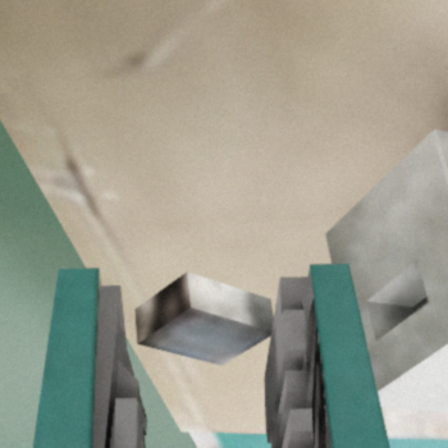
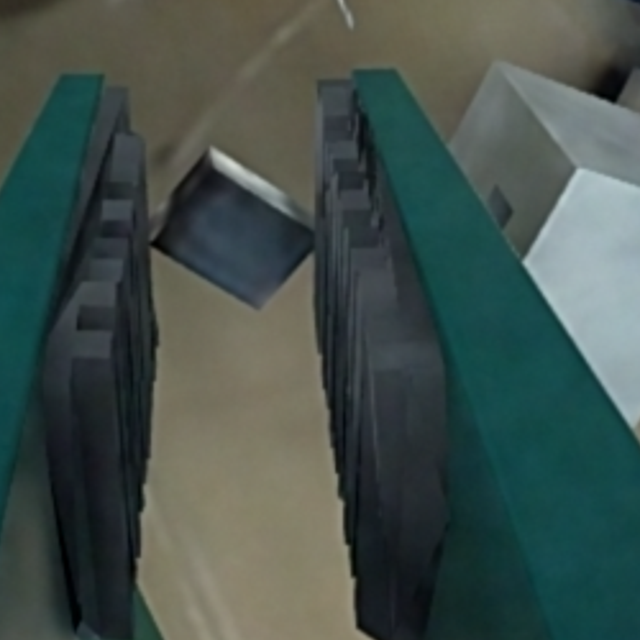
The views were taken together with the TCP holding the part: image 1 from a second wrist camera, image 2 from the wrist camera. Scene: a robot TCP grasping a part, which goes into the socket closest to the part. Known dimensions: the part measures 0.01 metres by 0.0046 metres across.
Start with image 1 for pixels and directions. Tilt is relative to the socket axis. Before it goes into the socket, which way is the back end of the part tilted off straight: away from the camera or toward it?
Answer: The back end is tilted 11.1° toward the camera.

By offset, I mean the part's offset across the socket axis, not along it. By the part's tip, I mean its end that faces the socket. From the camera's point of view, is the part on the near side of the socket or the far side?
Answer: The far side.

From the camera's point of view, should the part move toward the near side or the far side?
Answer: Toward the near side.

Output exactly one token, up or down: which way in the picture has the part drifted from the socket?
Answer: down

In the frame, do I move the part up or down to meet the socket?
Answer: up

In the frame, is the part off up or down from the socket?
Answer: down

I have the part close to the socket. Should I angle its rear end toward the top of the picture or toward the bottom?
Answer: Bottom

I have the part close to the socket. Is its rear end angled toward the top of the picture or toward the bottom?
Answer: Top
